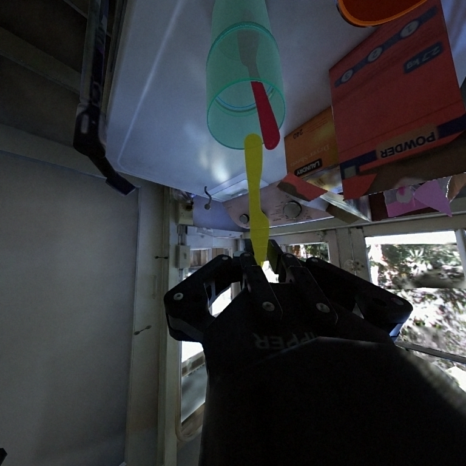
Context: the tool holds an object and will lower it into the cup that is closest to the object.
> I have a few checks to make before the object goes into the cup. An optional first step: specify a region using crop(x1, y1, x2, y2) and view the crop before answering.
crop(180, 50, 340, 210)
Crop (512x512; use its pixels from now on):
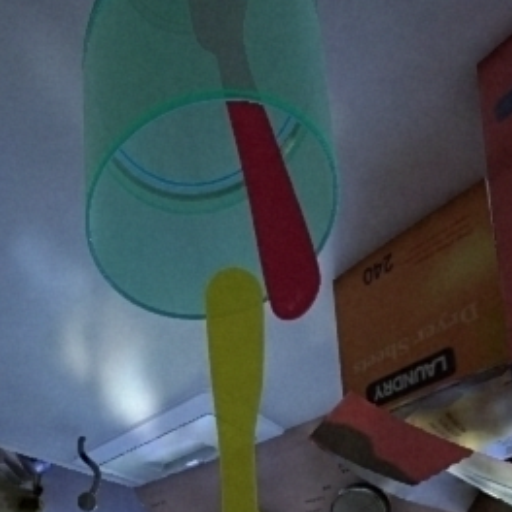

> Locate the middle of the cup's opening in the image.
[209, 235]

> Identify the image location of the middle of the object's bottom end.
[232, 268]

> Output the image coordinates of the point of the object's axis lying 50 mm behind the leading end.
[237, 397]

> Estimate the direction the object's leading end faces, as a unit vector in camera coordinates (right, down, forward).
[-0.03, -1.00, 0.06]

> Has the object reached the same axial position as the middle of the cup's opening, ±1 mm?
yes

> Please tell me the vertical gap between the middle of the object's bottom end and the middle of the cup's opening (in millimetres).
0.3 mm

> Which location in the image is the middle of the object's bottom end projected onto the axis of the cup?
[209, 236]

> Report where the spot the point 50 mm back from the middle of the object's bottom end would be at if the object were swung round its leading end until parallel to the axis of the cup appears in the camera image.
[240, 392]

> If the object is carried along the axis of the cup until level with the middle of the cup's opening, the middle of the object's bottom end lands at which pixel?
[232, 267]

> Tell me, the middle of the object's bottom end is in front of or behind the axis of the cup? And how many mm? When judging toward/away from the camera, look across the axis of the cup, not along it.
behind, 15.8 mm

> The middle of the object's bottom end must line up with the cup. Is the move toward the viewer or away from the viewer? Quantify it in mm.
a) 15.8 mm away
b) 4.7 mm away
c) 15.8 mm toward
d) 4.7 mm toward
c

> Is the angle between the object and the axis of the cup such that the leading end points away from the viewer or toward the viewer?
toward

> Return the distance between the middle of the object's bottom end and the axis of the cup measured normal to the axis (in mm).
17.4 mm
